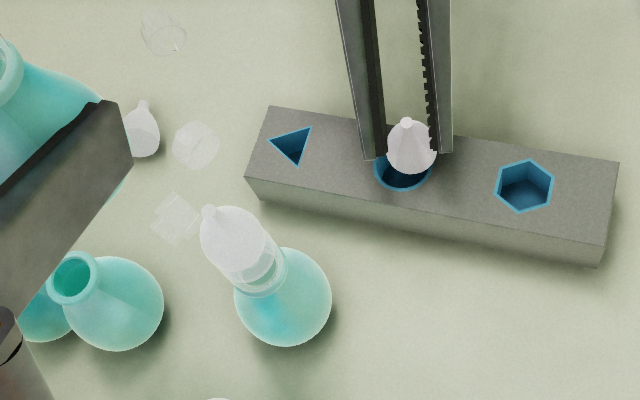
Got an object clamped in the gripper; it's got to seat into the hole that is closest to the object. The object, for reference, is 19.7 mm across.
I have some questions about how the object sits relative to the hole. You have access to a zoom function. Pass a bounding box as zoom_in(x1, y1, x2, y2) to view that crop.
zoom_in(360, 80, 500, 220)
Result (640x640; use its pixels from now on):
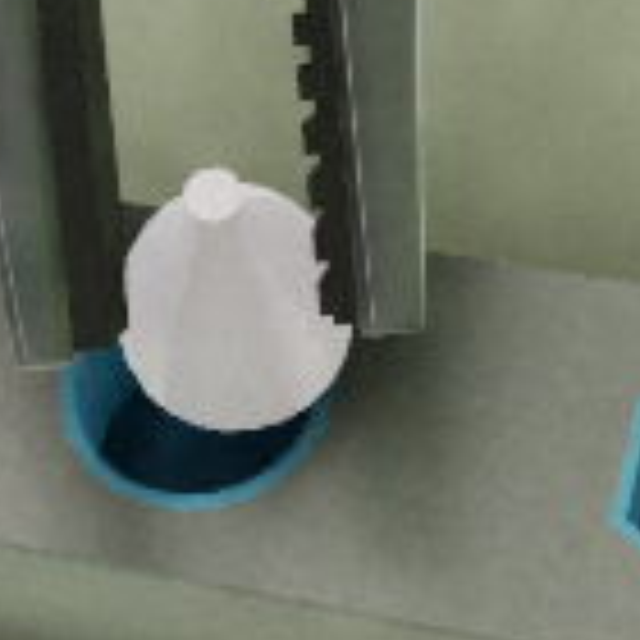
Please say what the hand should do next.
Tilt the object's back end 4° further from the camera, pivoting on its bottom. Move the object 0.46 cm to the left and 0.31 cm nearer to the camera. Then push it straight in.
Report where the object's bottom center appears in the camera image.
[237, 325]
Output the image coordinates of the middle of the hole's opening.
[194, 383]
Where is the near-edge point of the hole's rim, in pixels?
[218, 491]
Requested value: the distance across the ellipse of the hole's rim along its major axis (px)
246
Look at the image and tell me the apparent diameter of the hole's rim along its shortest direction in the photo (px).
216
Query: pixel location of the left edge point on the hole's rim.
[75, 411]
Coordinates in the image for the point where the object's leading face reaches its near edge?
[260, 430]
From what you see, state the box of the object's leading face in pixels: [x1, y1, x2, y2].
[123, 221, 352, 433]
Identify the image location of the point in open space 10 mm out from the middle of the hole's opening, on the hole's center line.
[181, 330]
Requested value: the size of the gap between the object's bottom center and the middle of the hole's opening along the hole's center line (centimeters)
0.28
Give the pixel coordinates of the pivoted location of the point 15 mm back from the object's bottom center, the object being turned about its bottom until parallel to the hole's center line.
[219, 241]
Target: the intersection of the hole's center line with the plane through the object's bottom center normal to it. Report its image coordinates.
[191, 369]
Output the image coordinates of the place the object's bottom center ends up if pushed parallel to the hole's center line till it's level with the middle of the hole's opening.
[240, 340]
